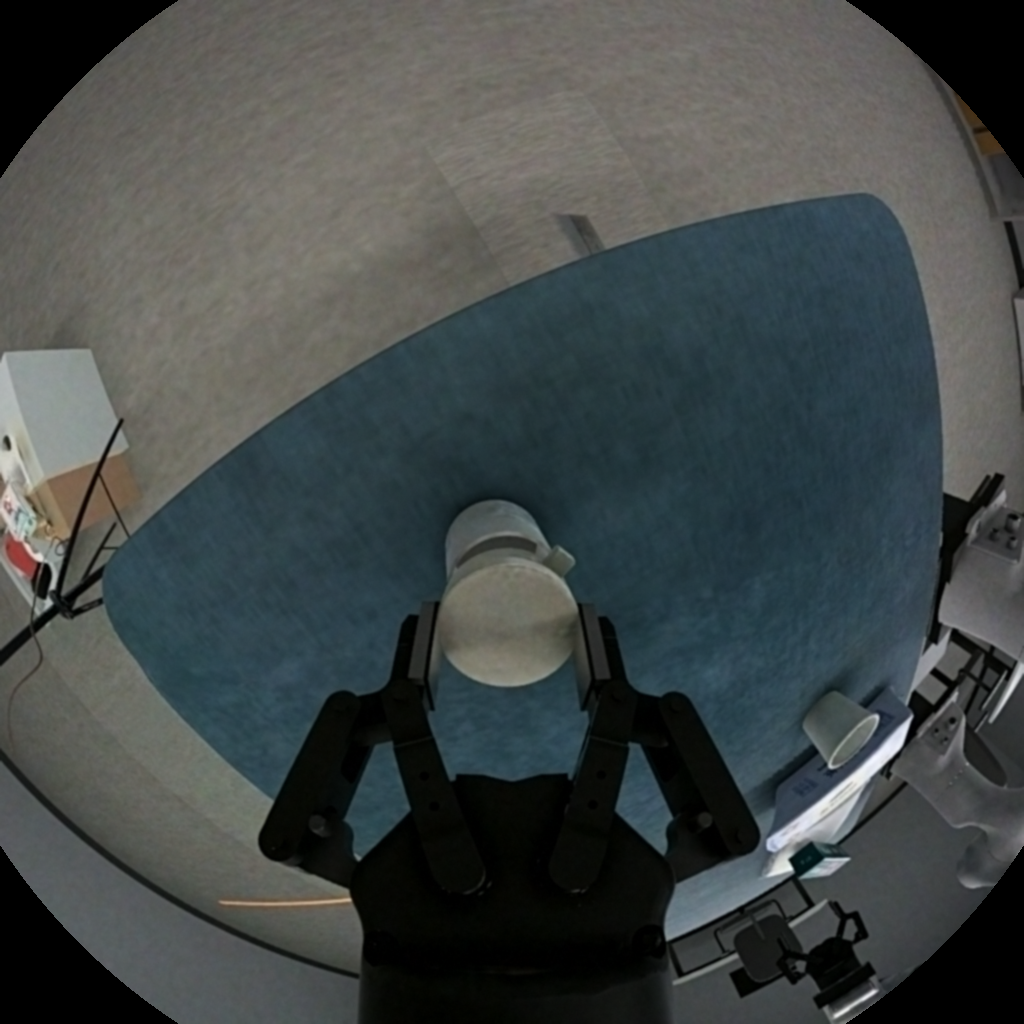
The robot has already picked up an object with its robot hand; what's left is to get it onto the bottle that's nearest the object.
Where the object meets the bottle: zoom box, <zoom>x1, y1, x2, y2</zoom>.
<zoom>390, 440, 650, 700</zoom>
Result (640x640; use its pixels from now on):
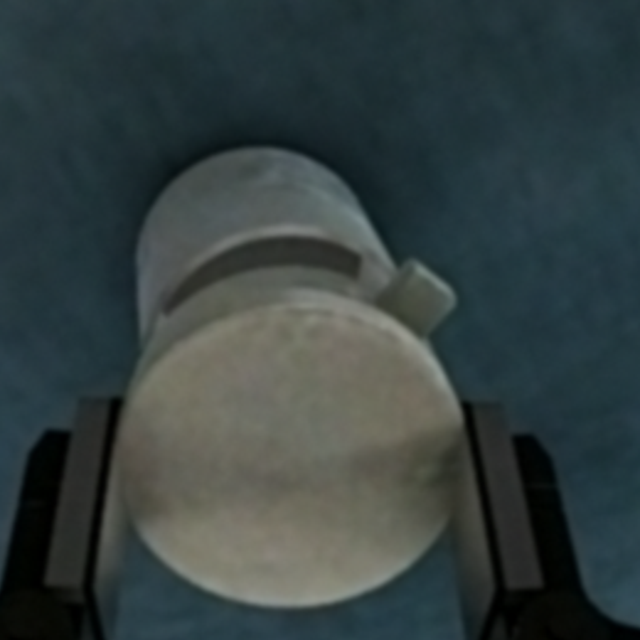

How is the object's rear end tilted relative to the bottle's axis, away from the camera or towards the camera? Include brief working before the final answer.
If it were straight, the object would be seen about 32° from end-on
It's seen about 28° from end-on
Its rear end leans 32 - 28 = 4° towards the camera, so its leading end points away from the camera
Answer: towards

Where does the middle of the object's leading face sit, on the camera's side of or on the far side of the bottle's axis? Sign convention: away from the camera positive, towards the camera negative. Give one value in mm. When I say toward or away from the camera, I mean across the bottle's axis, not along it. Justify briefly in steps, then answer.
Leading end at (288, 413), bottle at (283, 357)
Gap along the axis ≈ 6.0 mm
Pushed straight on, it lands at (283, 395)
Its miss has a component of 36.7 px away from the camera
Scale that way ≈ 5.01 px/mm
Offset = 36.7 / 5.01 = 7.3 mm
Answer: 7.3

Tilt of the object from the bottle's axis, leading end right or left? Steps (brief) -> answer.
Leading end at (288, 413)
10 mm back along its center line: (289, 441)
If it were straight, that would be at (296, 444)
The difference has a component of 6.2 px left
At about 6.24 px/mm, that's 6.2 / 6.24 = 1.0 mm
Its rear end leans asin(1.0 / 10) = 6° that way, so its leading end points right
Answer: right
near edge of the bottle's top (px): (247, 229)
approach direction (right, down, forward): [-0.15, -0.30, 0.94]
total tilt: 7°
